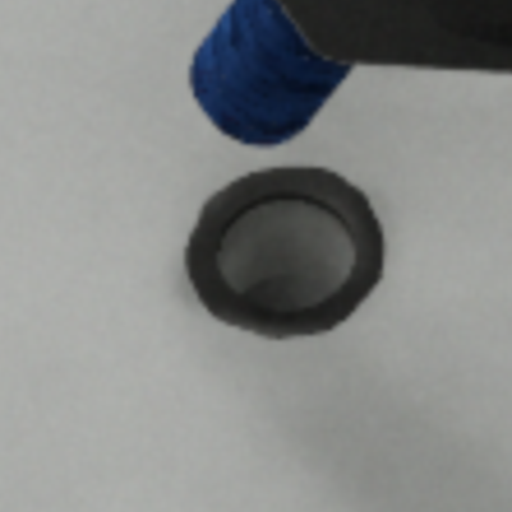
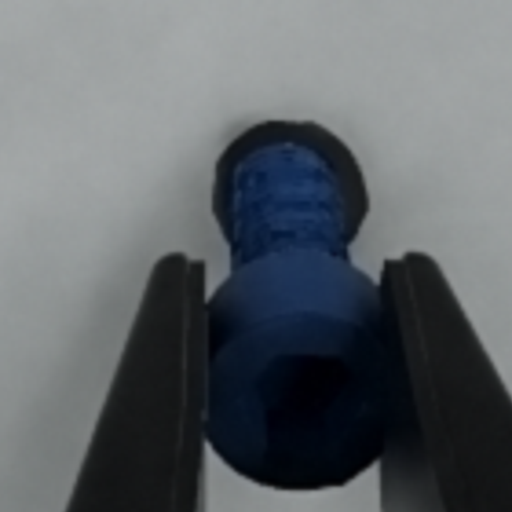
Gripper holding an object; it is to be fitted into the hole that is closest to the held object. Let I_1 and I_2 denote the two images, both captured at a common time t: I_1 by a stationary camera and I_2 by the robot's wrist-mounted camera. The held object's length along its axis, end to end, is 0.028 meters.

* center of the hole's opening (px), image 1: [286, 251]
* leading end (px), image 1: [249, 91]
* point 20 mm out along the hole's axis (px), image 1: [277, 77]
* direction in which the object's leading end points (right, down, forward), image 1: [-0.35, 0.40, 0.85]
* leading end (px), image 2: [281, 190]
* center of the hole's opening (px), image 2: [289, 195]
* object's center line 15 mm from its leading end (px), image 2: [287, 289]
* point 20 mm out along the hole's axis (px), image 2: [285, 216]
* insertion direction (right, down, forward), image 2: [0.01, 0.02, 1.00]
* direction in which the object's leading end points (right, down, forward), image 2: [-0.03, -0.35, 0.94]
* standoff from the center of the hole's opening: 18.2 mm
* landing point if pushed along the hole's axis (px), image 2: [285, 174]
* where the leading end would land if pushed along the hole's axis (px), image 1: [258, 249]
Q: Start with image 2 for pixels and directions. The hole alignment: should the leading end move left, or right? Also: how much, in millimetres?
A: 0.3 mm right
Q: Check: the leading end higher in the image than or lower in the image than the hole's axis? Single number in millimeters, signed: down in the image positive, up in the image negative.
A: -1.8
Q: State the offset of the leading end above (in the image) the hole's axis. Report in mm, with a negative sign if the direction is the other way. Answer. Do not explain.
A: 1.8
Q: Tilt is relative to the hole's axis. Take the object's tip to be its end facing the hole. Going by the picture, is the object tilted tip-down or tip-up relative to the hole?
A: tip-up
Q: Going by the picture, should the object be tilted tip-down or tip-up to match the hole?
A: tip-down
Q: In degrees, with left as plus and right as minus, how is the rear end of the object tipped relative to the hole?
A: -2°
